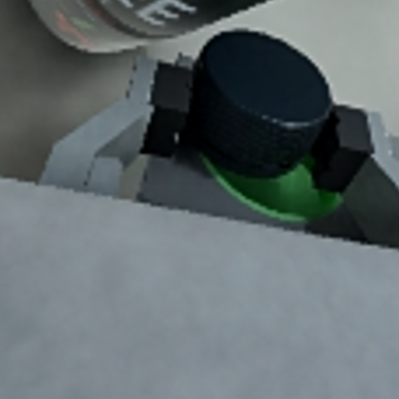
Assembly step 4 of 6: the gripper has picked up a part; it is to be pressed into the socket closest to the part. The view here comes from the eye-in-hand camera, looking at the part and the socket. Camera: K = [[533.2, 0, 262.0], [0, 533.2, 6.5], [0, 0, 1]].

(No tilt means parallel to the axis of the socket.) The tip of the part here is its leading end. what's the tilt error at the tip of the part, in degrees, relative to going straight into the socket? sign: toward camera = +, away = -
-4.4°
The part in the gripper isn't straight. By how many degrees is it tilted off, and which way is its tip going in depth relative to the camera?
4.4°, tip away from the camera
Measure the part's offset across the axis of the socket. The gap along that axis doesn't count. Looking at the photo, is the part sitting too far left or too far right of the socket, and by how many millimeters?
Too far left, 11.1 mm
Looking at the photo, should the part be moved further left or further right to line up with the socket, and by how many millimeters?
Further right, 11.1 mm
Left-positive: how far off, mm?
11.1 mm
